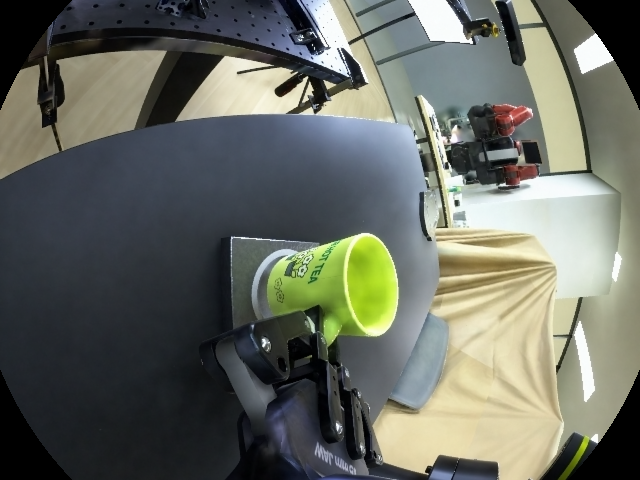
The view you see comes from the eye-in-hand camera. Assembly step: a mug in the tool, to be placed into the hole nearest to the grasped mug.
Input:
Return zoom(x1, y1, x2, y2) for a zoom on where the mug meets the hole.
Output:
zoom(200, 200, 400, 400)
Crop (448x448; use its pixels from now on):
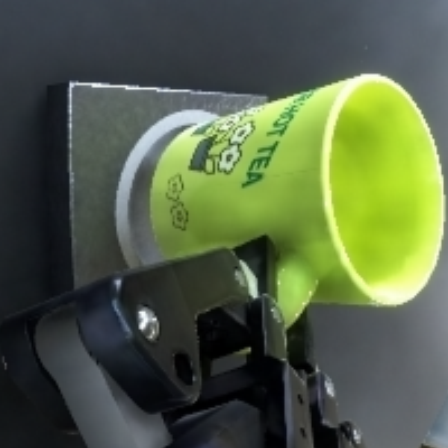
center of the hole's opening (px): x=196, y=206
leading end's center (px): x=220, y=208
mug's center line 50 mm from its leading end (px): x=300, y=199
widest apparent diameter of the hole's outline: 165 px
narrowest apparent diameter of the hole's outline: 123 px
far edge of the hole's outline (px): x=251, y=213
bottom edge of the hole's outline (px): x=186, y=288
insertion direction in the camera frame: [-0.77, 0.06, 0.64]
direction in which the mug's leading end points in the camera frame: [-0.73, 0.22, 0.65]
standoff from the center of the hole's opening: 18.1 mm
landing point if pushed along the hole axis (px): x=195, y=204
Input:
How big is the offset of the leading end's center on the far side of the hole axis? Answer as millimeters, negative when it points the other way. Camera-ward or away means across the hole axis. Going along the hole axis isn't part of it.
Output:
-1.1
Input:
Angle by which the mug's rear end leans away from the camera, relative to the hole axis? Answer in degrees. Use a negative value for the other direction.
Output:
-4
